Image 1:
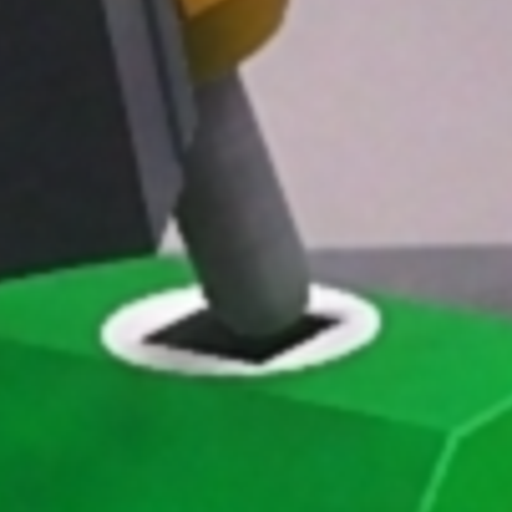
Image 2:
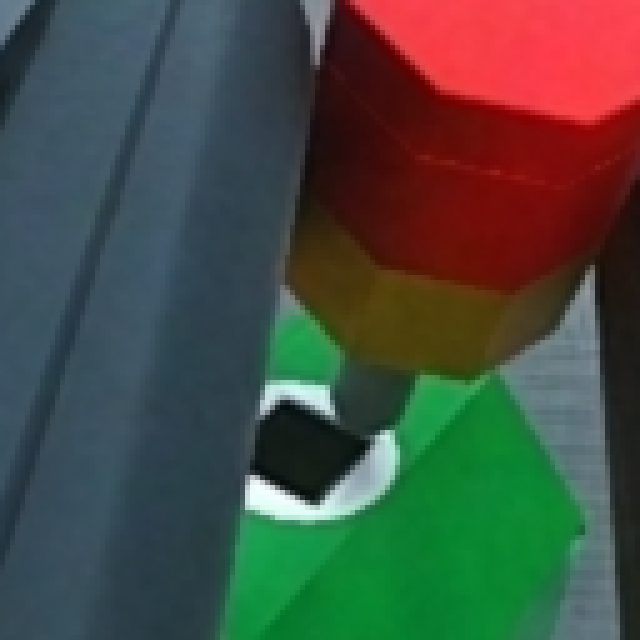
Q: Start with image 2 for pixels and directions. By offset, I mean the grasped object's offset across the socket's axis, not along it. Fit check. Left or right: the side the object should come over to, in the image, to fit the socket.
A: Left

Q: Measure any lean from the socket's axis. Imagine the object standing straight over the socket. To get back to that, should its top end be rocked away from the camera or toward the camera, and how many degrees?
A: Away from the camera, 16 degrees.

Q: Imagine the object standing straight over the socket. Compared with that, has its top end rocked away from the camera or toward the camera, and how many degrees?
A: Toward the camera, 16 degrees.

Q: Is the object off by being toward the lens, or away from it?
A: Away from the lens, 2.1 mm.

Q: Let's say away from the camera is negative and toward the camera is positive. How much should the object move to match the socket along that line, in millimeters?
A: +2.1 mm

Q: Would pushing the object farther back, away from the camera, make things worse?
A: Yes

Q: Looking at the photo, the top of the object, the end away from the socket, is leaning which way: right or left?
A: right
